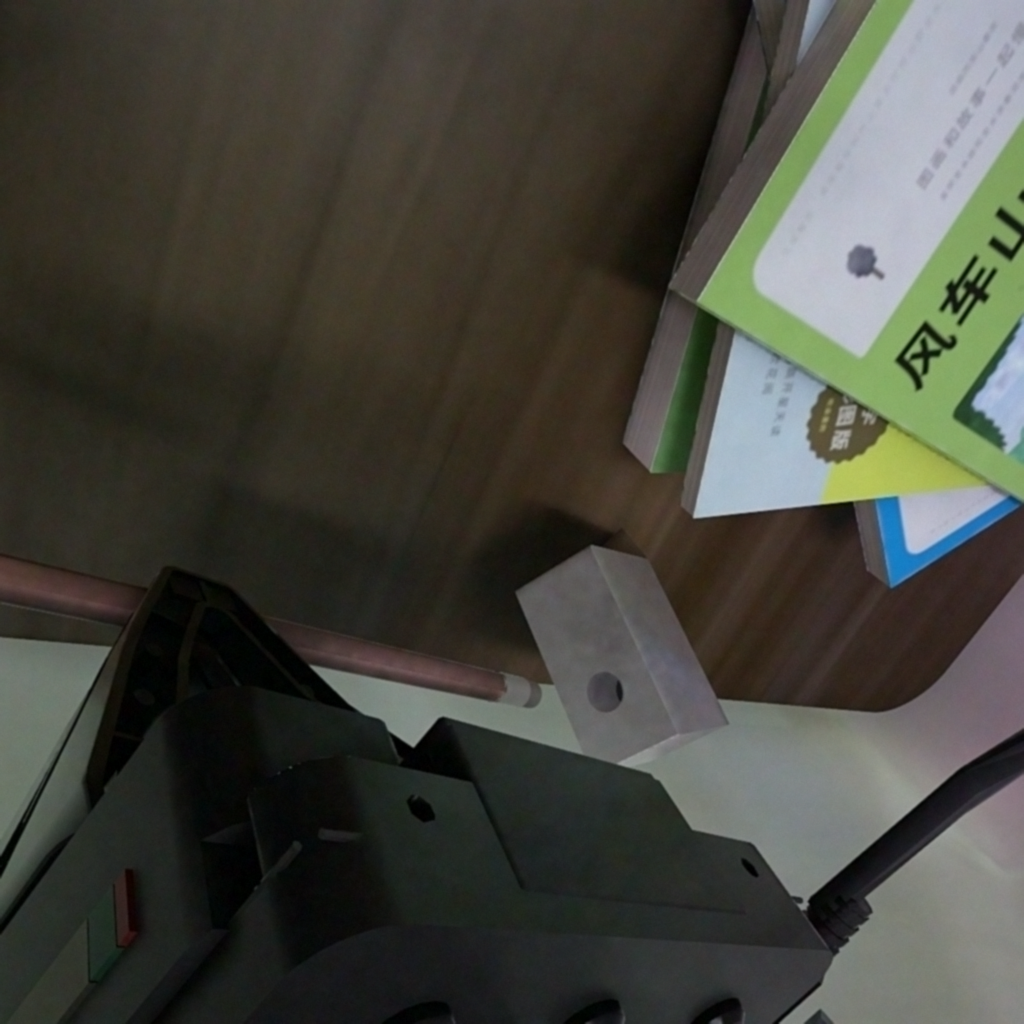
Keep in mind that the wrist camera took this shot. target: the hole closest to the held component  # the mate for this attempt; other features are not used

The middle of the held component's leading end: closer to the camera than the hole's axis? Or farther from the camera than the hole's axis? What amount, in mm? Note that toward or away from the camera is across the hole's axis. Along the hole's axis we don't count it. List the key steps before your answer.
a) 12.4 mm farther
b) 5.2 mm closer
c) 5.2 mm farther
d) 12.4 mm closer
Leading end at x=533, y=695, hole at x=604, y=692
Gap along the axis ≈ 31.6 mm
Pushed straight in, it lands at x=588, y=691
Its miss has a component of 16.2 px farther from the camera
Scale that way ≈ 3.12 px/mm
Offset = 16.2 / 3.12 = 5.2 mm
So: c
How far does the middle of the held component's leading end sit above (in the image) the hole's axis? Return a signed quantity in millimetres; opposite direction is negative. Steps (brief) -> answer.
Leading end at x=533, y=695, hole at x=604, y=692
Gap along the axis ≈ 31.6 mm
Pushed straight in, it lands at x=588, y=691
Its miss has a component of 2.0 px up in the image
Scale that way ≈ 3.55 px/mm
Offset = 2.0 / 3.55 = 0.6 mm
So: 0.6
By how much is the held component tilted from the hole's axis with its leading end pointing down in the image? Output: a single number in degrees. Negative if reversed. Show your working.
Leading end at x=533, y=695
50 mm back along its center line: x=390, y=663
If it were straight, that would be at x=413, y=704
The difference has a component of 43.1 px up in the image
At about 4.78 px/mm, that's 43.1 / 4.78 = 9.0 mm
Its back end leans asin(9.0 / 50) = 10° that way, so its leading end points down in the image
So: 10
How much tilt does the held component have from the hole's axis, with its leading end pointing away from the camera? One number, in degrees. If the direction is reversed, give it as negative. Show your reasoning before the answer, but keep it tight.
Leading end at x=533, y=695
50 mm back along its center line: x=390, y=663
If it were straight, that would be at x=413, y=704
The difference has a component of 24.9 px farther from the camera
At about 3.69 px/mm, that's 24.9 / 3.69 = 6.7 mm
Its back end leans asin(6.7 / 50) = 8° that way, so its leading end points closer to the camera
So: -8
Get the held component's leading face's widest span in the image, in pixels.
27
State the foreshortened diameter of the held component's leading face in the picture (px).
20
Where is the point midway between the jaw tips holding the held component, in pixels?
x=191, y=609
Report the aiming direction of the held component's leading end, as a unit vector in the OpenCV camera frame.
[0.64, 0.29, 0.71]
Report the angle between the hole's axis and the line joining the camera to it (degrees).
26
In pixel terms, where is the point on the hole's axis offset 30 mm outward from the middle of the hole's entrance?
x=554, y=696
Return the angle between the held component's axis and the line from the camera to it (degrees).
39
